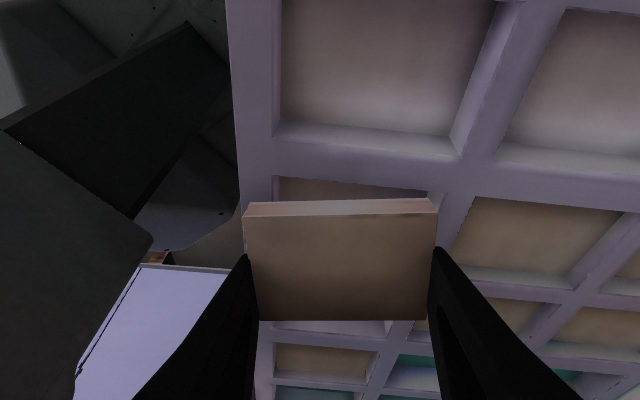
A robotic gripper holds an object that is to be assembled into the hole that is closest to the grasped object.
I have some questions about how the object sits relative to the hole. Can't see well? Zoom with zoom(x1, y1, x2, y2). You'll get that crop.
zoom(200, 40, 520, 360)
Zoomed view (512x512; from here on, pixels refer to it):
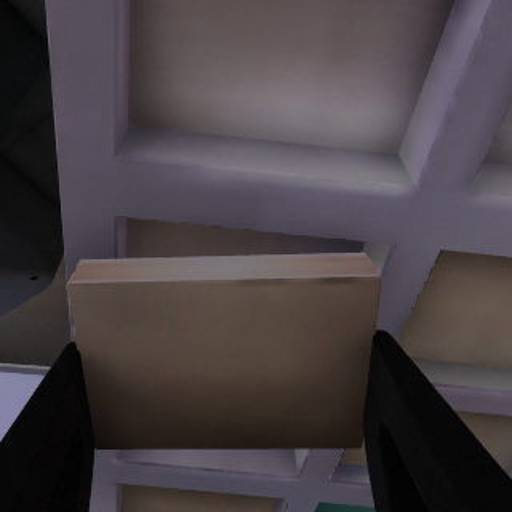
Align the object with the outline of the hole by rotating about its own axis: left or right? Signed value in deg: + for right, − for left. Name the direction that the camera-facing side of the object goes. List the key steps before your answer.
Across its leading end, its midline runs from (92, 343) to (358, 339)
Matched to the hole, that would run from (91, 326) to (355, 355)
So it's rolled about 9° left
Final answer: 9
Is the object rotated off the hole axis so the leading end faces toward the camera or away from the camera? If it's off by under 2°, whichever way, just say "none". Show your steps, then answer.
Leading end at (223, 341)
10 mm back along its center line: (223, 372)
If it were straight, that would be at (222, 382)
The difference has a component of 8.0 px toward the camera
At about 3.55 px/mm, that's 8.0 / 3.55 = 2.3 mm
Its tail end leans asin(2.3 / 10) = 13° that way, so its leading end points away from the camera
Final answer: away
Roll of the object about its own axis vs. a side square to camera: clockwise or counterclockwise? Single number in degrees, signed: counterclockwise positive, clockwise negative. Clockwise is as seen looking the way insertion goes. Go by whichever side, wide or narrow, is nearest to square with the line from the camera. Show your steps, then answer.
Across its leading end, its midline runs from (92, 343) to (358, 339)
Square to the camera, that would run from (92, 341) to (358, 340)
So it's rolled about 1° counterclockwise
Final answer: 1
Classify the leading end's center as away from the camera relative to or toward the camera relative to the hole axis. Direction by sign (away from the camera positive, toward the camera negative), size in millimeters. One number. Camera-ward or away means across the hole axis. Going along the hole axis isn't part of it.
-5.0
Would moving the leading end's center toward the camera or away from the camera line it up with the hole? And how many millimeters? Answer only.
away, 5.0 mm
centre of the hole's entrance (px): (240, 304)
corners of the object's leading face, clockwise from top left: (79, 258), (367, 251), (350, 413), (103, 415)
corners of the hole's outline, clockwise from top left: (115, 216), (394, 245), (340, 375), (116, 352)
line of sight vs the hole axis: 44°
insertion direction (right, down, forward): [0.05, -0.62, 0.78]
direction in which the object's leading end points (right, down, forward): [0.04, -0.43, 0.90]
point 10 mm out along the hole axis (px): (241, 337)
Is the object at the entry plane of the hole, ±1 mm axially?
no
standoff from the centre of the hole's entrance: 15.7 mm
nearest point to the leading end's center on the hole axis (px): (242, 358)
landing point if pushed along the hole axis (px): (223, 288)
